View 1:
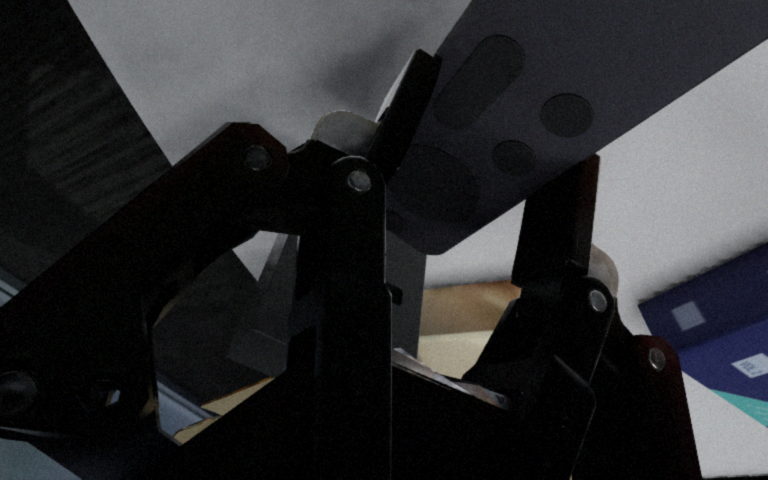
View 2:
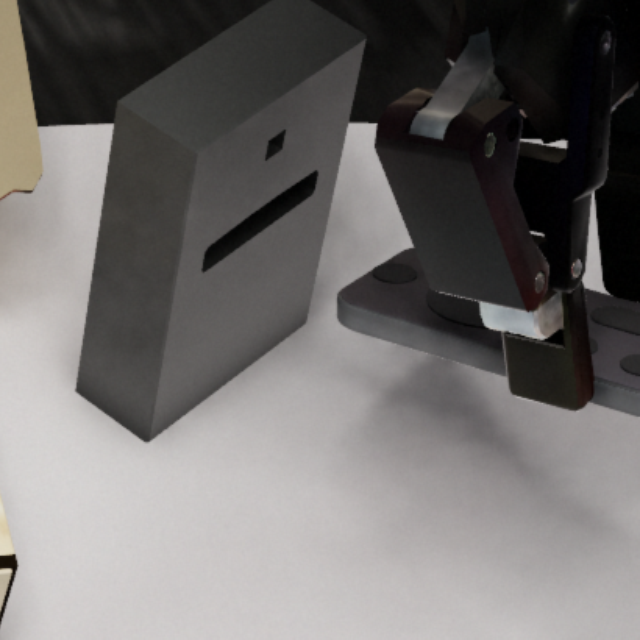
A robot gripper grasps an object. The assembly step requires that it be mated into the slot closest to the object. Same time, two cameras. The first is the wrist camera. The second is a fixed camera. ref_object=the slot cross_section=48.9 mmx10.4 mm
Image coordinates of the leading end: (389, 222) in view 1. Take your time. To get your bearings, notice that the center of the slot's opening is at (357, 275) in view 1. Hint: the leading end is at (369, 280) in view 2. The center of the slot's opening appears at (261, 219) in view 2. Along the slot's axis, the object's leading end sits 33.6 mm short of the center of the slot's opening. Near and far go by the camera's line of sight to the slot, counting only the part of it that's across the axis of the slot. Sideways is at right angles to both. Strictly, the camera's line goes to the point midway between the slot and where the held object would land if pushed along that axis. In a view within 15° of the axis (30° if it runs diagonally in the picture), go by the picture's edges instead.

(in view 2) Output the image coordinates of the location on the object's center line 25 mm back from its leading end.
(450, 304)
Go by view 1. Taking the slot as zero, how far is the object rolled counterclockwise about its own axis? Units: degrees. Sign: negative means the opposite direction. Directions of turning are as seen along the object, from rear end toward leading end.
-11.2
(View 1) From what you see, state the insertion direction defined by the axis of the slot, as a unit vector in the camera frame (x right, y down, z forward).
[-0.55, 0.53, 0.64]
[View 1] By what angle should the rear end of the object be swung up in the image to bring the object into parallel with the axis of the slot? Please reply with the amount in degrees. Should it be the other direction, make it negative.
+1.0
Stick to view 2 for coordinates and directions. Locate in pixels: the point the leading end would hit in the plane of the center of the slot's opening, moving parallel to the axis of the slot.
(274, 217)
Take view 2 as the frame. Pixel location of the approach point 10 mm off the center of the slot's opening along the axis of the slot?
(289, 238)
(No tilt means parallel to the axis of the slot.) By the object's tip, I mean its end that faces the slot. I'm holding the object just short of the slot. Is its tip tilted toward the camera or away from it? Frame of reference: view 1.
Away from the camera.
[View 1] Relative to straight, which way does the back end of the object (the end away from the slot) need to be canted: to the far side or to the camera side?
Far side
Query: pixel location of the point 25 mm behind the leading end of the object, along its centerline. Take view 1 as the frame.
(418, 194)
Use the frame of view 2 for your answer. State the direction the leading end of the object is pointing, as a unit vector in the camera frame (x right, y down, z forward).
[-0.80, -0.23, 0.56]
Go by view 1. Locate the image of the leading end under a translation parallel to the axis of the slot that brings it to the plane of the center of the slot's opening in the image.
(347, 264)
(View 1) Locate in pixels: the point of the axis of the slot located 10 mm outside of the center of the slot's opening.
(369, 264)
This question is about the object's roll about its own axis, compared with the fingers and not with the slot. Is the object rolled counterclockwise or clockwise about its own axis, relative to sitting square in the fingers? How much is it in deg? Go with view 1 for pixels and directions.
11.2° clockwise
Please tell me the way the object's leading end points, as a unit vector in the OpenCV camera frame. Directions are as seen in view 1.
[-0.40, 0.37, 0.84]
